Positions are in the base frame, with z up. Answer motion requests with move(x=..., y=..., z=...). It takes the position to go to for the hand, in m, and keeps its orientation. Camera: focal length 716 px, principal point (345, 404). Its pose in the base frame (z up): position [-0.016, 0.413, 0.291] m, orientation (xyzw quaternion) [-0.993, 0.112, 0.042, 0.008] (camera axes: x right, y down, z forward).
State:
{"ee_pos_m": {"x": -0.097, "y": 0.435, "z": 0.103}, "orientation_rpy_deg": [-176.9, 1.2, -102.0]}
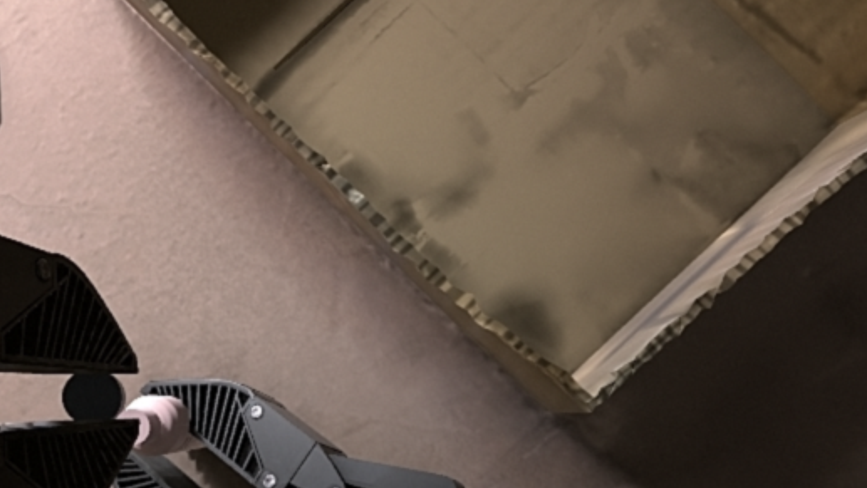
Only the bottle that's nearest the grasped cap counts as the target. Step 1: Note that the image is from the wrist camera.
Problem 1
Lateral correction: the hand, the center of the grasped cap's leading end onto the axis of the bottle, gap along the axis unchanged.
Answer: move(x=-0.097, y=0.426, z=0.103)
